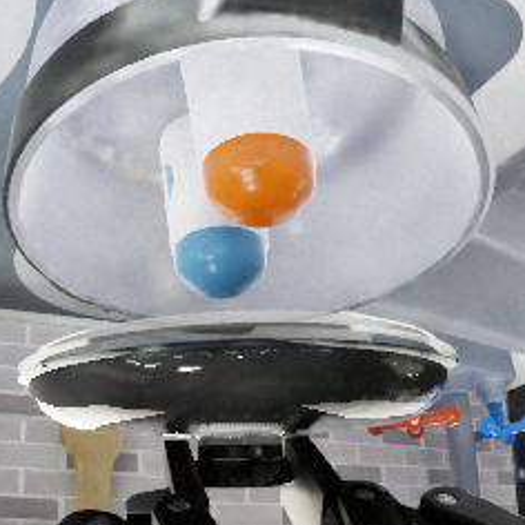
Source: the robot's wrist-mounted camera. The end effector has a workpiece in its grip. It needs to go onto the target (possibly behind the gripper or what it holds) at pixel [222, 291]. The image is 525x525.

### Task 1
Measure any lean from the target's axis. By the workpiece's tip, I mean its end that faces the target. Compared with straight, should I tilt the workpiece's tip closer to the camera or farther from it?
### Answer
Farther from the camera.
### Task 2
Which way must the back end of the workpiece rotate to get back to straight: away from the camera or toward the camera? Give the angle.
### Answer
Toward the camera, 11.1°
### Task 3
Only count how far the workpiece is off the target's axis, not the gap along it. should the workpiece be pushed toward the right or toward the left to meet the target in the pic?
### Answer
toward the left
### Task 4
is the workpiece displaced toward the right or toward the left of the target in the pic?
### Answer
toward the right
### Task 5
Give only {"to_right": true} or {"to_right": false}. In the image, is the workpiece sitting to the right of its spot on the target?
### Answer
{"to_right": true}
